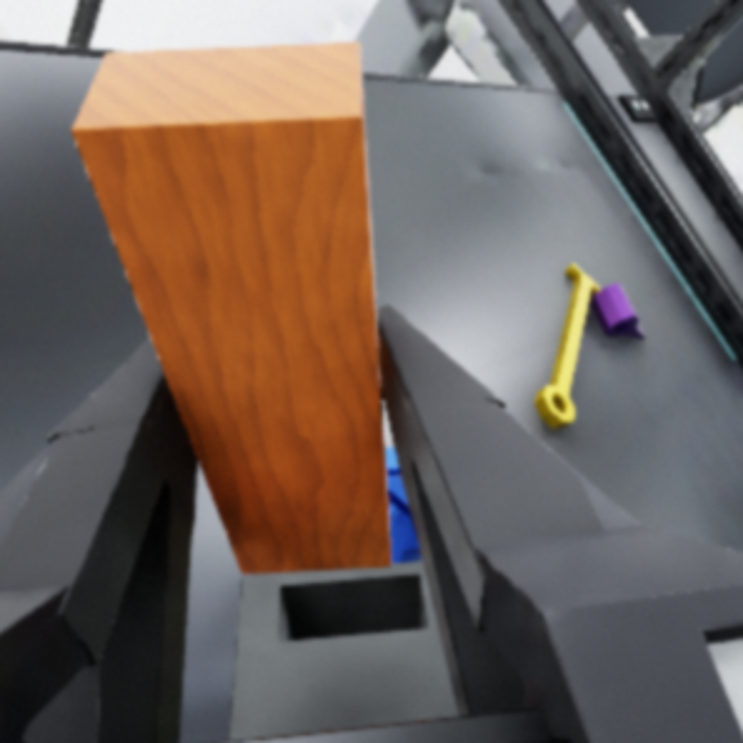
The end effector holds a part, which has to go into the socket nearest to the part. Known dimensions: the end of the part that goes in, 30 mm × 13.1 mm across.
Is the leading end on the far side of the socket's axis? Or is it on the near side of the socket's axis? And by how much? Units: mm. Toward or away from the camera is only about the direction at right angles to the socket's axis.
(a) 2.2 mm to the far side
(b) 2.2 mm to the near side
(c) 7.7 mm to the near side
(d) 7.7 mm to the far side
c

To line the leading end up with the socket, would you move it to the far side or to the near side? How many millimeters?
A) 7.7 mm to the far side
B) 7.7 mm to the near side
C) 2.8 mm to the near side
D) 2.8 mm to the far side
A

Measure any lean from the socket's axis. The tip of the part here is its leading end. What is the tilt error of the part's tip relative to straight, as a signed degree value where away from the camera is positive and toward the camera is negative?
+9°

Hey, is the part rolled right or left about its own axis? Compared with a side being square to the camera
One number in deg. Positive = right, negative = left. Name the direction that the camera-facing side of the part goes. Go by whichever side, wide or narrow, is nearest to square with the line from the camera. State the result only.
-10
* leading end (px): (317, 553)
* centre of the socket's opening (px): (352, 606)
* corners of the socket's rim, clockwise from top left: (280, 585), (420, 573), (428, 628), (278, 641)
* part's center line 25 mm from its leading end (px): (301, 468)
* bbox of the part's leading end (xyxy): [242, 530, 391, 577]
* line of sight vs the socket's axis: 42°
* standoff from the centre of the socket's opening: 26.1 mm
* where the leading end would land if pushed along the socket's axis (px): (330, 634)
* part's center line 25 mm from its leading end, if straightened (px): (302, 454)
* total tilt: 9°
